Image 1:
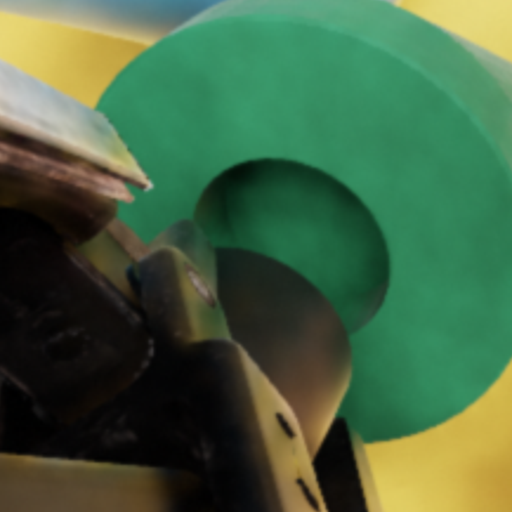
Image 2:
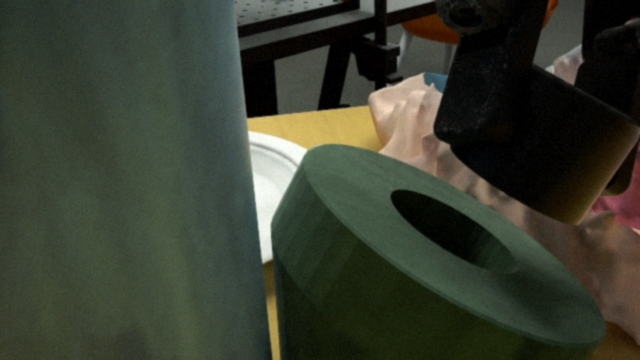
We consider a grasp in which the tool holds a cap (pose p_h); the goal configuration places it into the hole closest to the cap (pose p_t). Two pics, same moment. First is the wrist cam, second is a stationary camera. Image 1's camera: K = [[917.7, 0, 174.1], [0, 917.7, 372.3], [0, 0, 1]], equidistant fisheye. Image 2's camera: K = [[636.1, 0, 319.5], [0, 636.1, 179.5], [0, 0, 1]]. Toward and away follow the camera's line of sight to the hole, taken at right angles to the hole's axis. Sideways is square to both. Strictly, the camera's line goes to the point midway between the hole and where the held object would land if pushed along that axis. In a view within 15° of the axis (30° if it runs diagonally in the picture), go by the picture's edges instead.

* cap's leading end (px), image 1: [246, 341]
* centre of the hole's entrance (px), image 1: [287, 255]
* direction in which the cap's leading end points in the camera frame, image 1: [0.42, -0.60, 0.68]
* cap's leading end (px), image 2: [513, 183]
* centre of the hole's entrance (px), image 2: [453, 228]
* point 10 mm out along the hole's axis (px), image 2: [473, 197]
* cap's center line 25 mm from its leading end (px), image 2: [570, 98]
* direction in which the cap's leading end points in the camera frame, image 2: [-0.47, 0.83, 0.31]
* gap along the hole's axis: 18.8 mm
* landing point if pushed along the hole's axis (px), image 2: [474, 242]
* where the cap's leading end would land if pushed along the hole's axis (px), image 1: [284, 284]
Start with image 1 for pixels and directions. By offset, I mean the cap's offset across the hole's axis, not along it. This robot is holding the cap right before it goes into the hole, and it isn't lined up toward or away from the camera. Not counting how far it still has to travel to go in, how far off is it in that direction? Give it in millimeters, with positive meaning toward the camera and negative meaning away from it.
-6.1 mm
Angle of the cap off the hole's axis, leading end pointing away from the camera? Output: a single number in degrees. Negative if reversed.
-0.9
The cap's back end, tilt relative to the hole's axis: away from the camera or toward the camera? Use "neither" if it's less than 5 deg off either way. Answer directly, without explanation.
neither
